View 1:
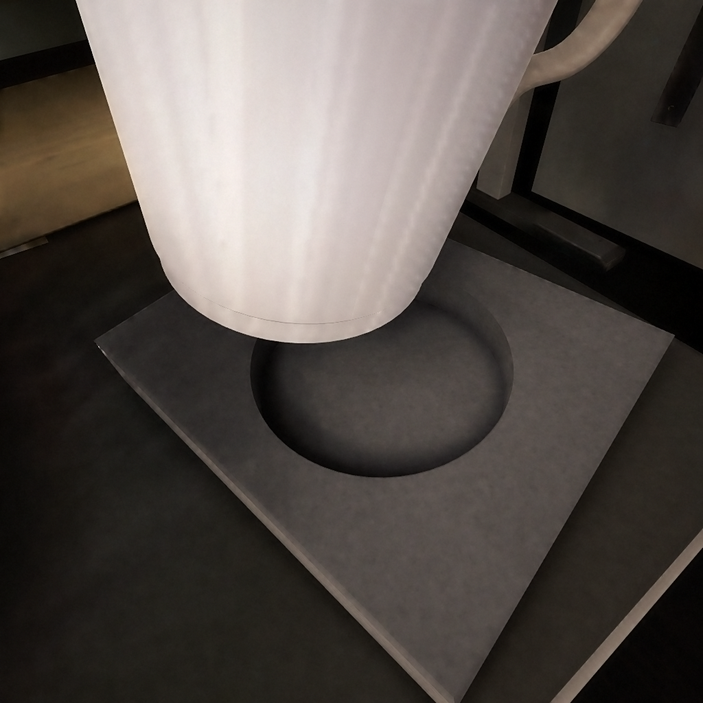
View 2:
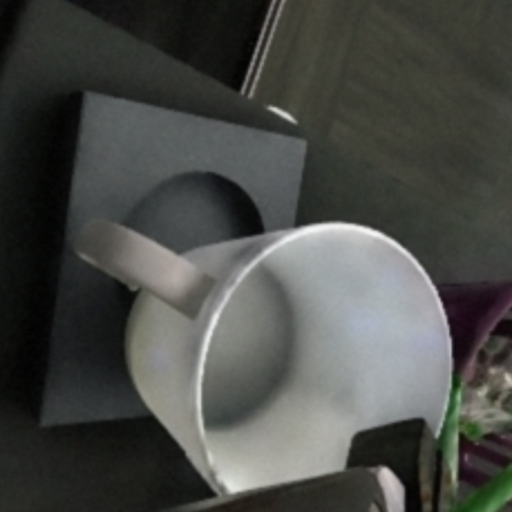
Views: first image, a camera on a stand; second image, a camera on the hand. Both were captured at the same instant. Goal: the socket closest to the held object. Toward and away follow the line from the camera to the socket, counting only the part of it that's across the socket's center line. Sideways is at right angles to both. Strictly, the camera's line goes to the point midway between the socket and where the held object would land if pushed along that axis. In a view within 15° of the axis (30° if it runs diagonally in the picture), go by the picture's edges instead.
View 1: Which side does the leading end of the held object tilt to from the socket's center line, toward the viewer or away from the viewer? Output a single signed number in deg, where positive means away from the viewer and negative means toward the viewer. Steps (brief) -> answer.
If it were straight, the held object would be seen about 55° from end-on
It's seen about 52° from end-on
Its tail end leans 55 - 52 = 3° toward the viewer, so its leading end points away from the viewer
=> 3

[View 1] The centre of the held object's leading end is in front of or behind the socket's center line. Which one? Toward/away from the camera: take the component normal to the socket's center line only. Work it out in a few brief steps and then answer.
View 1: leading end at [297, 241], socket at [378, 351]
View 2: leading end at [211, 335], socket at [195, 255]
Let g be the gap along the axis, d the offset away from view 1's camera, and s the offset to the right in view 1
s ≈ -16.6 mm
In view 1 it looks 27.6 mm out along the axis: 0.64 g + 0.76 d + 0.09 s = 27.6
In view 2 it looks 16.6 mm out along the axis: 0.48 g - 0.38 d - 0.79 s = 16.6
Solving: g = 22.5 mm, d = 19.3 mm
=> Behind

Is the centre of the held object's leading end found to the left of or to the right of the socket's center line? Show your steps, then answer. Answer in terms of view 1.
Leading end at [297, 241], socket at [378, 351]
Gap along the axis ≈ 22.5 mm
Pushed straight in, it lands at [310, 307]
Its miss has a component of 61.3 px to the left
Scale that way ≈ 3.7 px/mm
Offset = 61.3 / 3.7 = 16.6 mm
=> Left

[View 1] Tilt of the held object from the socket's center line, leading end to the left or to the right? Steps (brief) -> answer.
Leading end at [297, 241]
30 mm back along its center line: [305, 114]
If it were straight, that would be at [272, 111]
The difference has a component of 32.7 px to the right
At about 5.22 px/mm, that's 32.7 / 5.22 = 6.3 mm
Its tail end leans asin(6.3 / 30) = 12° that way, so its leading end points to the left
=> Left
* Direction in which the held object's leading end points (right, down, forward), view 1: [-0.15, 0.61, 0.78]
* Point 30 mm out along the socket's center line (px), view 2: [233, 271]
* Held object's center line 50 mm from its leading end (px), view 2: [276, 356]
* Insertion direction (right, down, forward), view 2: [-0.55, -0.14, 0.82]
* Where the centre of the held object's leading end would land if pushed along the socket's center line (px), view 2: [184, 318]

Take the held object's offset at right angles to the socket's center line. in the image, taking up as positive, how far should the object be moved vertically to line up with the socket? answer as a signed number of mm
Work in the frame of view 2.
+23.7 mm

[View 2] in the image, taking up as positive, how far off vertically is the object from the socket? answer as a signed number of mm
-23.7 mm

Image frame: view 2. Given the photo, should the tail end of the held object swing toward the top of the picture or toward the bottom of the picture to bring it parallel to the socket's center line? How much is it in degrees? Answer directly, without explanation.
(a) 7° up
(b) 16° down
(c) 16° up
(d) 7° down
d

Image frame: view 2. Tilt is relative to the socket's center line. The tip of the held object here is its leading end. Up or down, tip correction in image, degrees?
Up 7°
